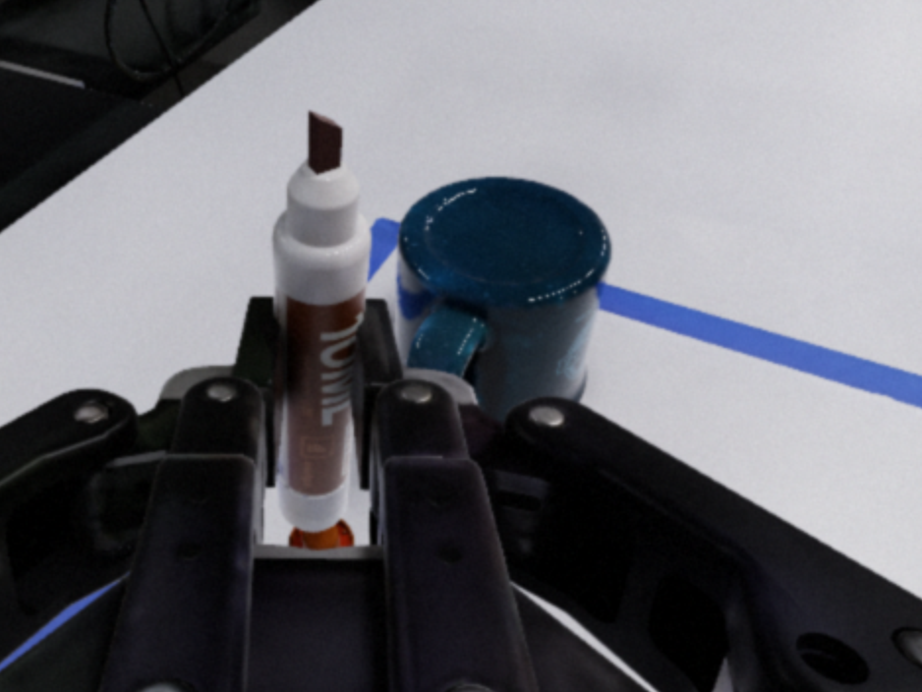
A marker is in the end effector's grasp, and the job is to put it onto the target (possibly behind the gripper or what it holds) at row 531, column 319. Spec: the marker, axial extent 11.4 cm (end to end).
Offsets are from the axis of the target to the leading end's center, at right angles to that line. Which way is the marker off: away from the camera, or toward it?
toward
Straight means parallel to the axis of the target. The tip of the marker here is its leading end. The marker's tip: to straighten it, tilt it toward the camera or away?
Toward, by 3°.
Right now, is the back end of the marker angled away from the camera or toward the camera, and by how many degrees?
Toward the camera, 3 degrees
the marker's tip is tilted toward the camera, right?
no
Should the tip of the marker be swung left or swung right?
It should be swung right.
